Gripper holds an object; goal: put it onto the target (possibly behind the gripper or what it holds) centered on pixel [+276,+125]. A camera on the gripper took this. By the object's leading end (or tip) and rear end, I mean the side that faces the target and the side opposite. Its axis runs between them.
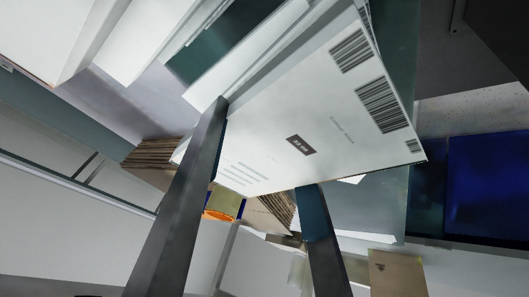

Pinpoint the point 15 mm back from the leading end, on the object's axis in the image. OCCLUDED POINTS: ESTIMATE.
[271, 150]

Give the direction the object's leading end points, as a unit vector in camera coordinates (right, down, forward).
[0.16, -0.81, 0.56]

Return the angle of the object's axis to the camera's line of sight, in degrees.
51

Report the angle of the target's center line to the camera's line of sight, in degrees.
48

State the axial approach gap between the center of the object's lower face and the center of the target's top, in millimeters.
13

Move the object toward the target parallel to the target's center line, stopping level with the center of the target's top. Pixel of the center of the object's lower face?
[277, 122]

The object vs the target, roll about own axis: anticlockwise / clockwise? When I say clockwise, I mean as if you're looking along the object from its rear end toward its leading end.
Clockwise

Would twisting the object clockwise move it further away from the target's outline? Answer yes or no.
Yes

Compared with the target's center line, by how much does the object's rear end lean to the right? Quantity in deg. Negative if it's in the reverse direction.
5

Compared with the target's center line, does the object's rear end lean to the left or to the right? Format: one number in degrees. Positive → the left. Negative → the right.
-5

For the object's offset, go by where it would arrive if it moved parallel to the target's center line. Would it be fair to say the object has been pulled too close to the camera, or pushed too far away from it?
pulled
